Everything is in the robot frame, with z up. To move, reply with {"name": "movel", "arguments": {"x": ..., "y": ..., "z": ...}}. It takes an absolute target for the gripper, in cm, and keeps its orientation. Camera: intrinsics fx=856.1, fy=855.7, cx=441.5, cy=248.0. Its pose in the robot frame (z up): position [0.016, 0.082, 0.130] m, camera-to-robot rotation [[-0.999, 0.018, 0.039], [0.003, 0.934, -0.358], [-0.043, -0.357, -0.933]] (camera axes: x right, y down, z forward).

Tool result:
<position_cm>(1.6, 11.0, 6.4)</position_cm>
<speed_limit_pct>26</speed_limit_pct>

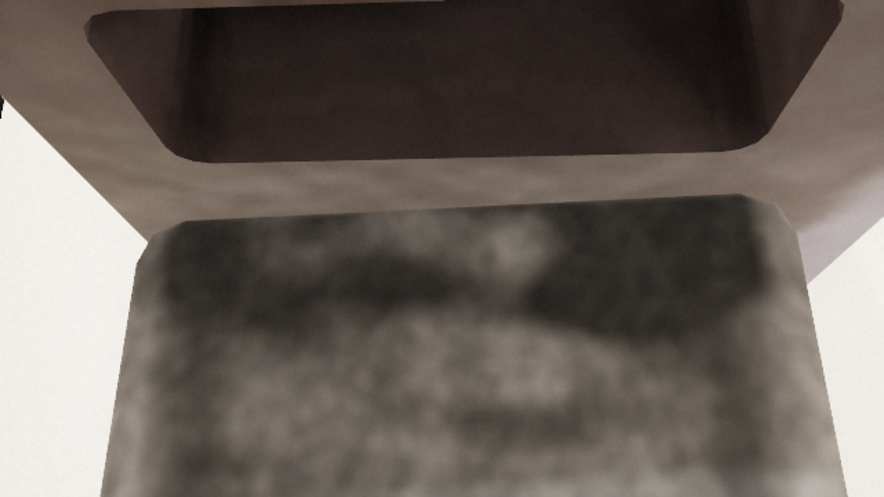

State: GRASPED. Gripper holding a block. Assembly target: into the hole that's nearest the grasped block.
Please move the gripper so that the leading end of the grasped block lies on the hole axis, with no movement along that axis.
{"name": "movel", "arguments": {"x": 1.6, "y": 11.0, "z": 7.5}}
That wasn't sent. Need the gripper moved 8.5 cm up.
{"name": "movel", "arguments": {"x": 1.6, "y": 11.0, "z": 14.9}}
